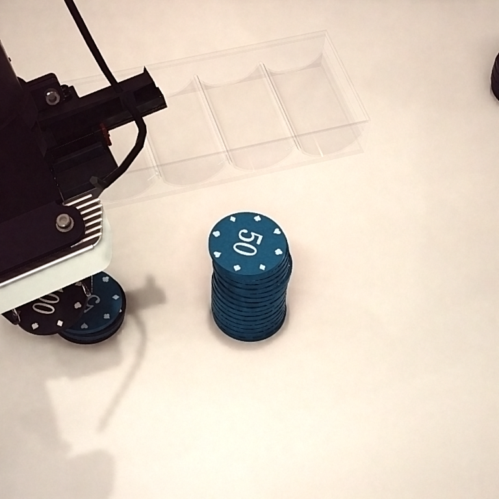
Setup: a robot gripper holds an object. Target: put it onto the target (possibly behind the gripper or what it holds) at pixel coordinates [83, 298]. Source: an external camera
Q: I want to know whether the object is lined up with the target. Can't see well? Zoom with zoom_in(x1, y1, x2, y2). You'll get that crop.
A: zoom_in(0, 200, 230, 430)
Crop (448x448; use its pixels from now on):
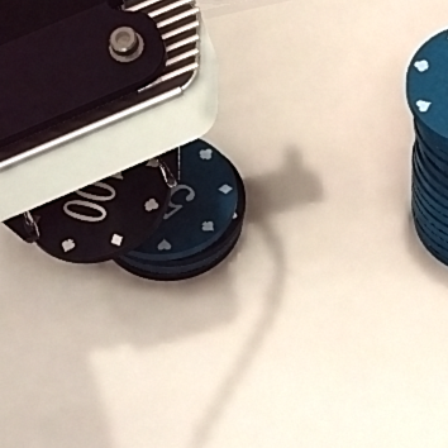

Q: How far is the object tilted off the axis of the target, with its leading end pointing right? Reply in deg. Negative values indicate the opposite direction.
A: 10

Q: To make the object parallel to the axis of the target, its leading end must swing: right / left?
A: Left

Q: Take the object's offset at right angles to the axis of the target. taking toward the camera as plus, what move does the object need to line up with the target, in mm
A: -10.1 mm

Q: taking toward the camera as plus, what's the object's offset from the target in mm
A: +10.1 mm

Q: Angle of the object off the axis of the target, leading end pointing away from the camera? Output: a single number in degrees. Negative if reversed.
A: 2

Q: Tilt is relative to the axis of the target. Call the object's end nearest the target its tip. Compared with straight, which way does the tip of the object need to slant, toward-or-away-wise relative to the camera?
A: Toward the camera

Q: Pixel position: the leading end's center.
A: [96, 196]

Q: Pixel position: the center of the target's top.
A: [163, 192]

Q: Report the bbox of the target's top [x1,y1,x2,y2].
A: [89, 131, 237, 254]

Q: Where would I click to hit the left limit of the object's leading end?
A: [22, 213]

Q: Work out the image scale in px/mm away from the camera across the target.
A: 3.2

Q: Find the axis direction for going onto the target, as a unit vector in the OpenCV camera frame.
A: [-0.04, 0.58, 0.81]

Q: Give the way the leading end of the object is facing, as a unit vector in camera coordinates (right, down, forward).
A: [0.12, 0.53, 0.84]

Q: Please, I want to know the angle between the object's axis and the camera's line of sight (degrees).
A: 34

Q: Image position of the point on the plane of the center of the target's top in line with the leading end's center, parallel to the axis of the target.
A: [102, 233]
